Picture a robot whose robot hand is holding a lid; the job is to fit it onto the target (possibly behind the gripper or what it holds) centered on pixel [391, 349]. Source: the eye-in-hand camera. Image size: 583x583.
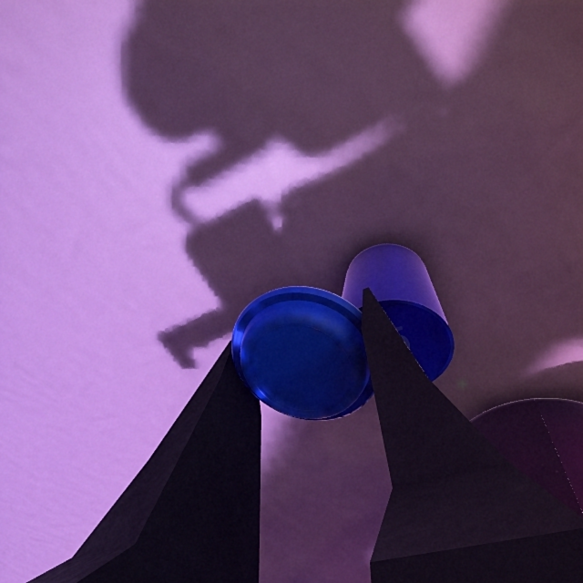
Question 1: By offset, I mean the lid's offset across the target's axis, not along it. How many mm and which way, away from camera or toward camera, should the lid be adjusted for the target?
2.7 mm away from the camera.
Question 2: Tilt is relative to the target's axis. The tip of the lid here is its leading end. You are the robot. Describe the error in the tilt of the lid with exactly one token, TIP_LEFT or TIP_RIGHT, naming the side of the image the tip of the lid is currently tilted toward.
TIP_RIGHT
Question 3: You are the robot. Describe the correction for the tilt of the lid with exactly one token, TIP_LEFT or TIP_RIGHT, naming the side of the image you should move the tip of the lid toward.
TIP_LEFT
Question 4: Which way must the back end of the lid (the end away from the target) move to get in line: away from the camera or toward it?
Away from the camera
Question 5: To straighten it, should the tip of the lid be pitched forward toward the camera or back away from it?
The tip should be pitched forward toward the camera.
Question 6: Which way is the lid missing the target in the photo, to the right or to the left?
It's missing it to the left.
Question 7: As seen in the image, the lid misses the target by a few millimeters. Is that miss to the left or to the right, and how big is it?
To the left, 21.3 mm
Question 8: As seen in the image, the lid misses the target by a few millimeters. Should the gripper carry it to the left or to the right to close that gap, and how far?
To the right, 21.3 mm
